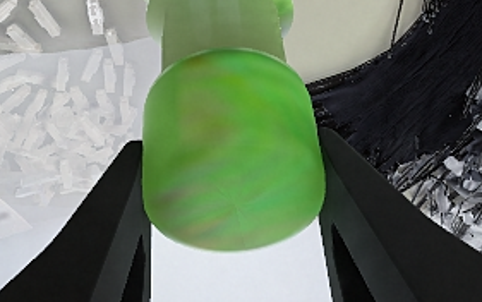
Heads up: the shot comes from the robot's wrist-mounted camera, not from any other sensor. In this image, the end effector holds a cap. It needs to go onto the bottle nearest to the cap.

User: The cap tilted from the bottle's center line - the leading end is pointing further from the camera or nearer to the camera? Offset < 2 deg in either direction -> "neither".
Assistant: further

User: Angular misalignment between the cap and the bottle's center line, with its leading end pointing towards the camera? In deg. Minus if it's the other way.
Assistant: -6

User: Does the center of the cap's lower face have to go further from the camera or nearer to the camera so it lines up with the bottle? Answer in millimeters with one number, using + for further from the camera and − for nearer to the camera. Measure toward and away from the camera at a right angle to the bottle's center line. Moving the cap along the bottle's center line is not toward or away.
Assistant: 1
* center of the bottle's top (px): (225, 84)
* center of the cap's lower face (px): (226, 107)
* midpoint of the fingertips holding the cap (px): (231, 162)
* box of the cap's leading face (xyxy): [144, 45, 309, 161]
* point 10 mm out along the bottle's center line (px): (228, 130)
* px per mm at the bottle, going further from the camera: 3.4
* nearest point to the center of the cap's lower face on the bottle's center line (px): (226, 109)
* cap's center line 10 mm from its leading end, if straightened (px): (230, 157)
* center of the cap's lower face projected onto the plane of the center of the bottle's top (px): (225, 81)
